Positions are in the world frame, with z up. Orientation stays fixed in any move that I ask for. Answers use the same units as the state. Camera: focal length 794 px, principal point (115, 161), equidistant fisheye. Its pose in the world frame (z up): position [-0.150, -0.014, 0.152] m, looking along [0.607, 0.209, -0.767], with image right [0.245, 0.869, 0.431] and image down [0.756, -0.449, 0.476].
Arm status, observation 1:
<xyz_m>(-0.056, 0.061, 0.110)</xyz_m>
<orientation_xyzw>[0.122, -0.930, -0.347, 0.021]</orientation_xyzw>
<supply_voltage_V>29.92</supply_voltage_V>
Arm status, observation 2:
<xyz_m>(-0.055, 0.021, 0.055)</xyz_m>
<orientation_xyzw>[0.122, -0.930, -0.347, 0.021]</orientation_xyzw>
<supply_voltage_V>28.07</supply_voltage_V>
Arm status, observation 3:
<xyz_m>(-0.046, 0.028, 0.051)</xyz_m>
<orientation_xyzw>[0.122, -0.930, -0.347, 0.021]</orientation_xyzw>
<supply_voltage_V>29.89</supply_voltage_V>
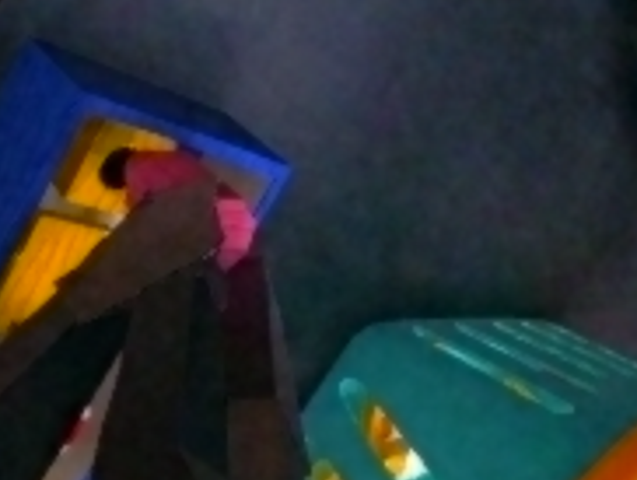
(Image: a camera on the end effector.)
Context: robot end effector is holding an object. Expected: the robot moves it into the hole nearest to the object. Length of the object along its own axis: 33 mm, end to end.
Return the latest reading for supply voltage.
29.89 V
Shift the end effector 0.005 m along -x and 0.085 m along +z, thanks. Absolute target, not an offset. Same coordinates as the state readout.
(-0.051, 0.028, 0.136)
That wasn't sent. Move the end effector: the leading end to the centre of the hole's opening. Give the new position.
(-0.040, 0.026, 0.042)
